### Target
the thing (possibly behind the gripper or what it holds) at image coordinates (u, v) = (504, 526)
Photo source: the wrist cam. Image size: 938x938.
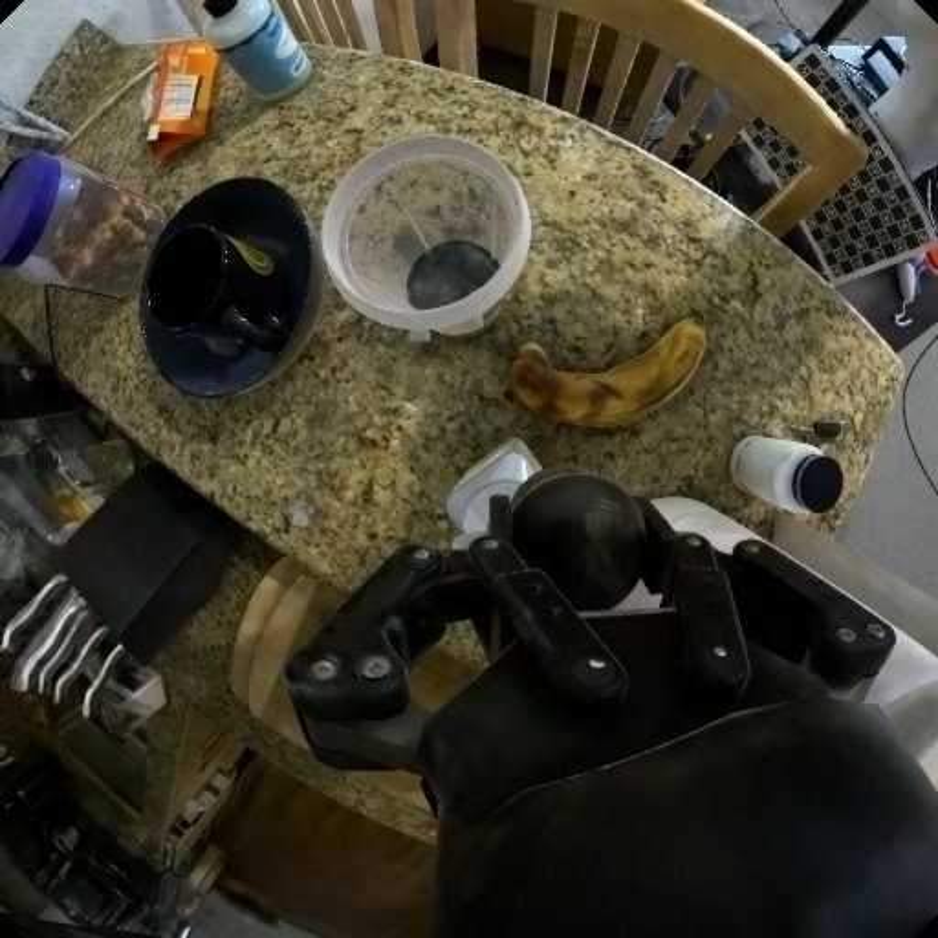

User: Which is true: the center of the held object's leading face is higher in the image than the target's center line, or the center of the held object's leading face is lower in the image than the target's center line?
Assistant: Higher

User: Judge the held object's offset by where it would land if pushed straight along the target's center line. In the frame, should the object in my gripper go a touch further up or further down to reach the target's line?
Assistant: down

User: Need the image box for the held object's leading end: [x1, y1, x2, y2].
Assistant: [505, 464, 617, 573]

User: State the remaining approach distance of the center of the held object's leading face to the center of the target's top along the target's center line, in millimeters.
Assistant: Unclear at this size: probably 31 to 54 mm. A closer look would settle it.

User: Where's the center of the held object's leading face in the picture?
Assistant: [562, 521]

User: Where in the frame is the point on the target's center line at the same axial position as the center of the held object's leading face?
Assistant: [502, 549]

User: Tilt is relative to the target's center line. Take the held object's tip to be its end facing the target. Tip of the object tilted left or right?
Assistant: Left

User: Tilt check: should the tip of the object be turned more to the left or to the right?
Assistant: right

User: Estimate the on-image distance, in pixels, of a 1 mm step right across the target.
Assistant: 2.0

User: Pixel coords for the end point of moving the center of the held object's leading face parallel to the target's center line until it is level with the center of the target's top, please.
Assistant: [555, 501]

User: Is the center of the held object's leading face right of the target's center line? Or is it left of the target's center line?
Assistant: Right

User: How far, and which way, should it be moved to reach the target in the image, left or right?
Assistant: 25 mm left

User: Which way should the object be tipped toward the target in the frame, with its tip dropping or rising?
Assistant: dropping

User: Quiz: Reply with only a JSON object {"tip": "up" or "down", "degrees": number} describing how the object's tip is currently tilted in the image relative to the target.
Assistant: {"tip": "up", "degrees": 4.6}

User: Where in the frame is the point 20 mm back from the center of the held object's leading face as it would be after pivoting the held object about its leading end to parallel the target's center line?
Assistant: [568, 535]

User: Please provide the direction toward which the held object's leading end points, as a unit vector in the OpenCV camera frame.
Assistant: [0.03, -0.22, 0.97]

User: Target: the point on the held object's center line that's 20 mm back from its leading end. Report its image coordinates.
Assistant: [571, 539]
